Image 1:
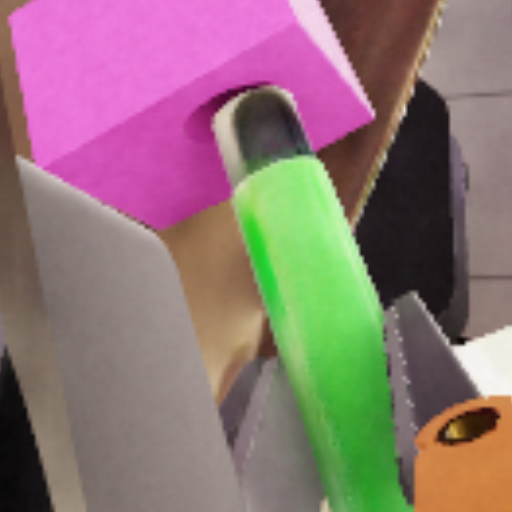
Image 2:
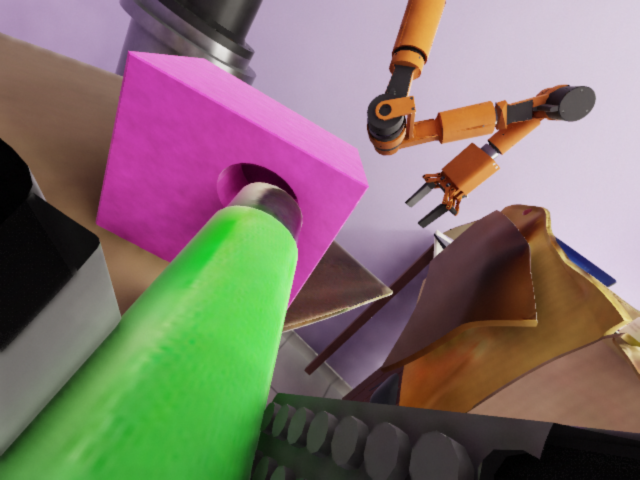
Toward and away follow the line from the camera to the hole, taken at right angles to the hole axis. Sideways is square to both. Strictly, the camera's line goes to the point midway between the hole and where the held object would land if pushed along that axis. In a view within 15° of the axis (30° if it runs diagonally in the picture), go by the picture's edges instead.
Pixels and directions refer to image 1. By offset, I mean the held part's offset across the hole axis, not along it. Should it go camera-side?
No.
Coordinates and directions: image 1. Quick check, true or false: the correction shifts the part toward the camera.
False
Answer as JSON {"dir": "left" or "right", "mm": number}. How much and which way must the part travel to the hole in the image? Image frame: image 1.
{"dir": "left", "mm": 3.9}
